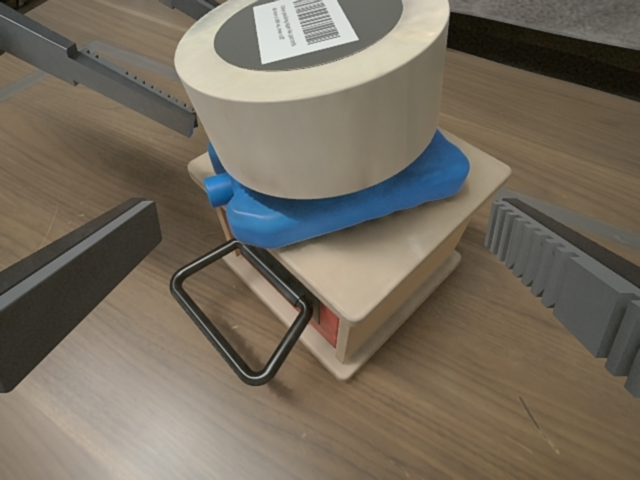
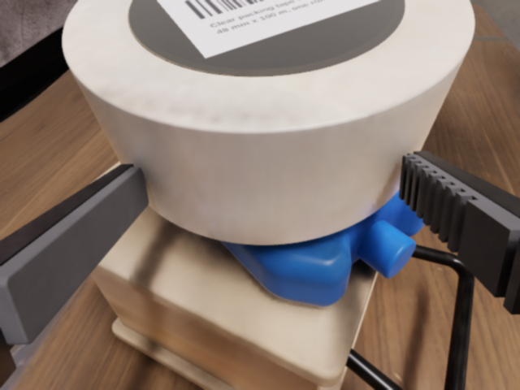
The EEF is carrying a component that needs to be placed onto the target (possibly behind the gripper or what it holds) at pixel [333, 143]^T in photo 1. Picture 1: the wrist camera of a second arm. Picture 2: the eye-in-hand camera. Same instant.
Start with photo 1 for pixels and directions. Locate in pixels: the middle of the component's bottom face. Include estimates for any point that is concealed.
(323, 117)

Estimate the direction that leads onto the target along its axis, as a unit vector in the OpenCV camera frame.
[0.00, 0.57, 0.82]

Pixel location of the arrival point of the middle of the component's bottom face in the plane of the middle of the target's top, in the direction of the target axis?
(323, 140)

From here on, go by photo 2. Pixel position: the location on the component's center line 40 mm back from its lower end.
(265, 24)

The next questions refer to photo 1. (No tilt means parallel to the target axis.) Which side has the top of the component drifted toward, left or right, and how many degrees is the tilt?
Left, 10°

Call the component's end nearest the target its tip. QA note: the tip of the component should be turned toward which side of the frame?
Left

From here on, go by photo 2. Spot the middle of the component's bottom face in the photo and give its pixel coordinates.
(268, 120)

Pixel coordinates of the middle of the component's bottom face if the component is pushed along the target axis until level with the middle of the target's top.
(269, 149)

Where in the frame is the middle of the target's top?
(269, 141)

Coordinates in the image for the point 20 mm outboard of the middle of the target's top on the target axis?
(268, 101)

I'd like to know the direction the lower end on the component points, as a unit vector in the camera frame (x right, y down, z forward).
[0.04, 0.60, 0.80]

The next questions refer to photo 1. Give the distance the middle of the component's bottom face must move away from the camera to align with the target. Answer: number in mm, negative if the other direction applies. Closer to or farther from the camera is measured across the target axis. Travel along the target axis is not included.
-2.0

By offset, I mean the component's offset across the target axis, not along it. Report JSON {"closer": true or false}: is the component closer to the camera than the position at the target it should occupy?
{"closer": false}

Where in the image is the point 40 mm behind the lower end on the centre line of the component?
(309, 40)

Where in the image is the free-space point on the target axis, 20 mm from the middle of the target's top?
(335, 112)

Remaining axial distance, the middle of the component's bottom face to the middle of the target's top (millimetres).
15.1 mm

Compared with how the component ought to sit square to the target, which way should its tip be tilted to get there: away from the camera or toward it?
Away from the camera

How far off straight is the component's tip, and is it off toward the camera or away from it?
3°, toward the camera
